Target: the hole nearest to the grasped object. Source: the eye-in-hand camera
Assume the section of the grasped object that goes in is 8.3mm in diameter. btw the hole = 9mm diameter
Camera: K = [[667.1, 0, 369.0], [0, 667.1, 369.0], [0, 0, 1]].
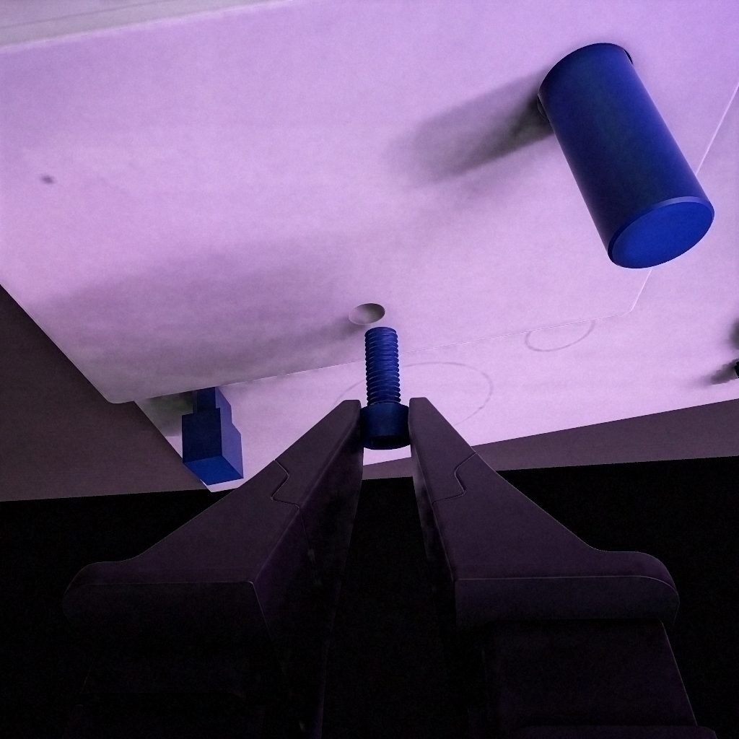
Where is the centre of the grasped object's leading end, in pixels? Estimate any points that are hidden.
(381, 333)

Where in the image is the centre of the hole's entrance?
(367, 314)

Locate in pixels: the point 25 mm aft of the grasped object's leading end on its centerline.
(386, 430)

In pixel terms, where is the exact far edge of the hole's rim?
(369, 324)

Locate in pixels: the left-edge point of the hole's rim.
(349, 318)

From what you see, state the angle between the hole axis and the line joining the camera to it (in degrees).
56°

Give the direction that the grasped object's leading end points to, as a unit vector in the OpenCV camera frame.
[-0.04, -0.93, 0.37]

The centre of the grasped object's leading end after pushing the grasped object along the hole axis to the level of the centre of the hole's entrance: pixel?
(376, 312)

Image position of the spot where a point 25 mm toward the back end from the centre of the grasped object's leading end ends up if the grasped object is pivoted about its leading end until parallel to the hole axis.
(399, 423)

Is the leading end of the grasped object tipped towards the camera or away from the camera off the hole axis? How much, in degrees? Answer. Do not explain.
towards, 8°

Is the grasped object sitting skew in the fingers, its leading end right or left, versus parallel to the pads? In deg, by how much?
left, 2°

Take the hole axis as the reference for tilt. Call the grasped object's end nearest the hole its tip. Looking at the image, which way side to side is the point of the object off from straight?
Right

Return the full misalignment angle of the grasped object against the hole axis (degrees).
11°
